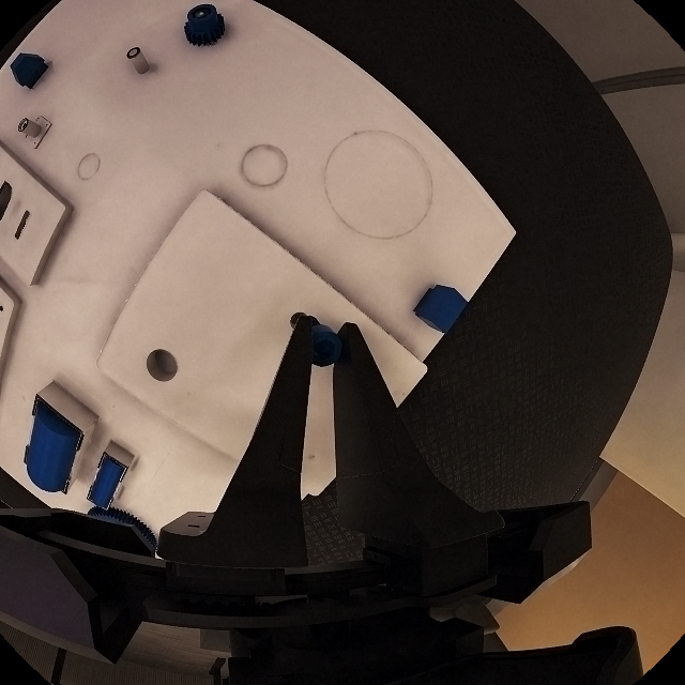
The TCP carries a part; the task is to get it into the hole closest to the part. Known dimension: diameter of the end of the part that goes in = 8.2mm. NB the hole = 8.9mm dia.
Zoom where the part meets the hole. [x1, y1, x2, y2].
[240, 270, 350, 380]
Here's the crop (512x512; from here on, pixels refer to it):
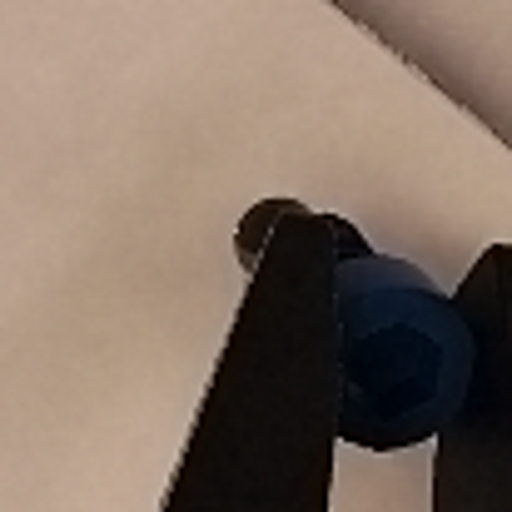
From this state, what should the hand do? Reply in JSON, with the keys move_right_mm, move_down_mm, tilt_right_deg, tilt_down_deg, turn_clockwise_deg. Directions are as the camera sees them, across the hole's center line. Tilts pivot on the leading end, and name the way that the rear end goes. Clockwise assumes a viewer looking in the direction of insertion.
{"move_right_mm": -1.6, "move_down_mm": 2.7, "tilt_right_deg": -3, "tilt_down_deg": -5, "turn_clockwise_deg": 0}
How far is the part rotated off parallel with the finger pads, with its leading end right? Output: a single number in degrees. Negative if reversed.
-2
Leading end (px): (319, 255)
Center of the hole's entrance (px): (279, 241)
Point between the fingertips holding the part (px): (380, 260)
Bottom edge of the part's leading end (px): (319, 299)
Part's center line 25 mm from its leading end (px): (385, 357)
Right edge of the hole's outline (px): (322, 239)
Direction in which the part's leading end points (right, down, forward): [-0.29, -0.35, 0.89]
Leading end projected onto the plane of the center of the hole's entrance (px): (293, 215)
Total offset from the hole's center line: 3.1 mm
